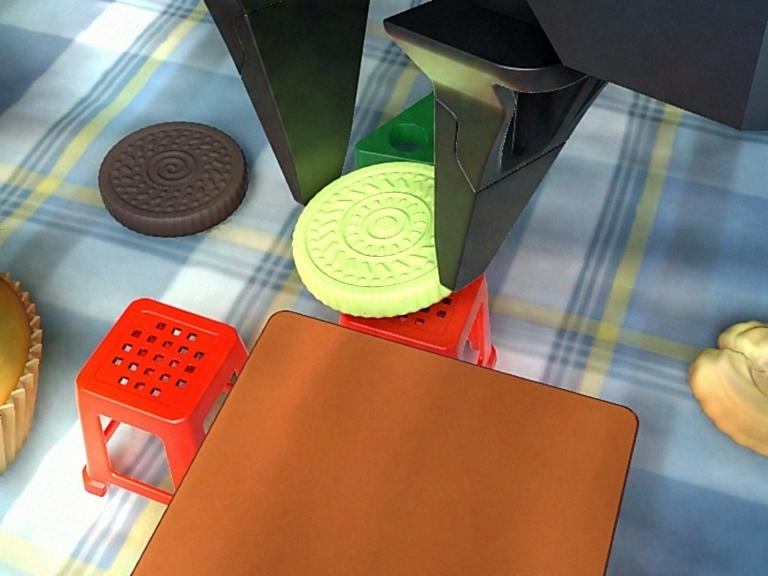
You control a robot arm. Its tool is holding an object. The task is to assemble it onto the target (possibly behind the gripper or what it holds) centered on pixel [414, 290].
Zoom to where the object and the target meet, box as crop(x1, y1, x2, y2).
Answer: crop(250, 70, 610, 430)
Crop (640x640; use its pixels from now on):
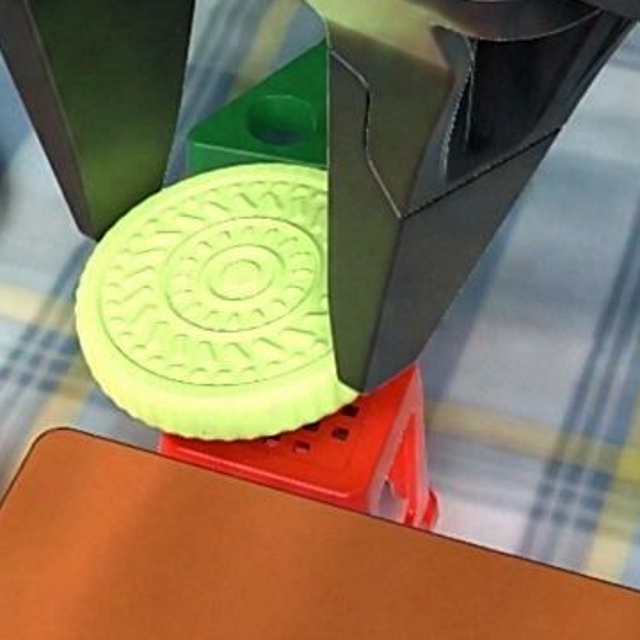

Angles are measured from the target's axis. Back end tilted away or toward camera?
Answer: away

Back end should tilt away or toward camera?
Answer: toward

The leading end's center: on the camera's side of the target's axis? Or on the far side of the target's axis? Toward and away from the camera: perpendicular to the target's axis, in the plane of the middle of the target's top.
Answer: Far side

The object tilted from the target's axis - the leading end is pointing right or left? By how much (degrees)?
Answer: Right, 10°
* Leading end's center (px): (249, 314)
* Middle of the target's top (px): (292, 391)
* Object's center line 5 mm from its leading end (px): (243, 287)
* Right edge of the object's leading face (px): (420, 298)
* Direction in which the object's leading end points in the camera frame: [0.16, 0.67, 0.72]
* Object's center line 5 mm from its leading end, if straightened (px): (250, 288)
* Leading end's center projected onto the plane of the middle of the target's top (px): (249, 351)
